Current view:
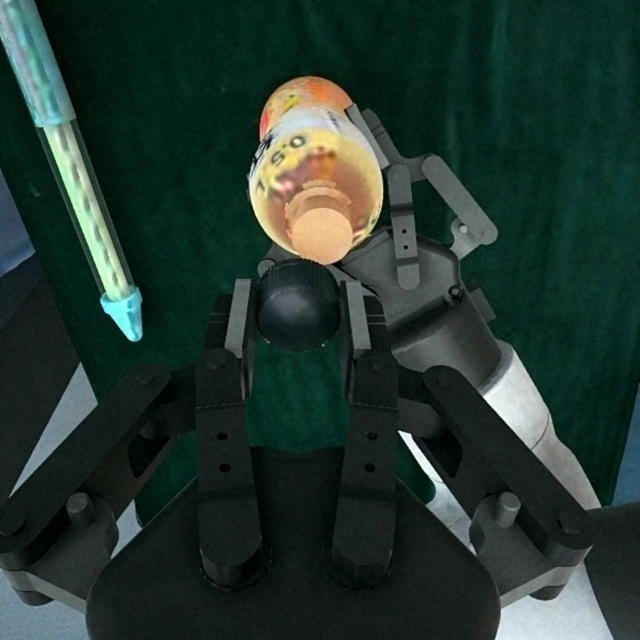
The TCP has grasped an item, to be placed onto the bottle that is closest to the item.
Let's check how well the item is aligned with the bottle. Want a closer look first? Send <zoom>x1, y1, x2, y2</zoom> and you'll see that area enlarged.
<zoom>190, 190, 390, 390</zoom>
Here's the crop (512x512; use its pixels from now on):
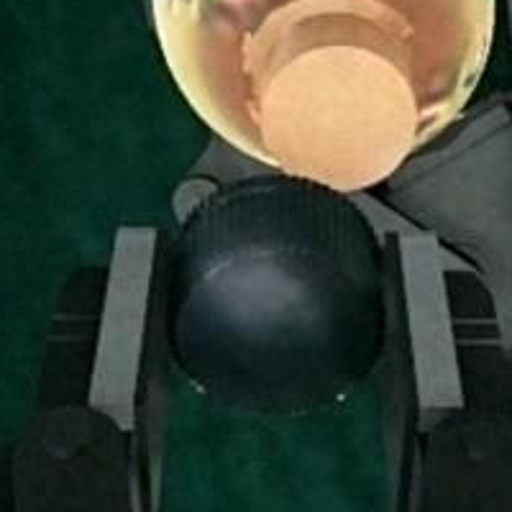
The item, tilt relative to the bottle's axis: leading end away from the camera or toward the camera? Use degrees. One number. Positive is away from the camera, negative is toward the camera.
-3
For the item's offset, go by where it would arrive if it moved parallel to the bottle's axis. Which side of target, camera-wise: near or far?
Far.
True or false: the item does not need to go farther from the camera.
True
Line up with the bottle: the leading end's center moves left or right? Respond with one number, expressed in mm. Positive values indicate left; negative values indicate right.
-10.7
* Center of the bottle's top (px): (338, 120)
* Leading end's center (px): (276, 266)
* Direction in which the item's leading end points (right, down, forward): [-0.03, -0.58, 0.82]
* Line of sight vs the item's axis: 33°
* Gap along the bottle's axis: 33.3 mm
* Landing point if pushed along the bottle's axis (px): (274, 164)
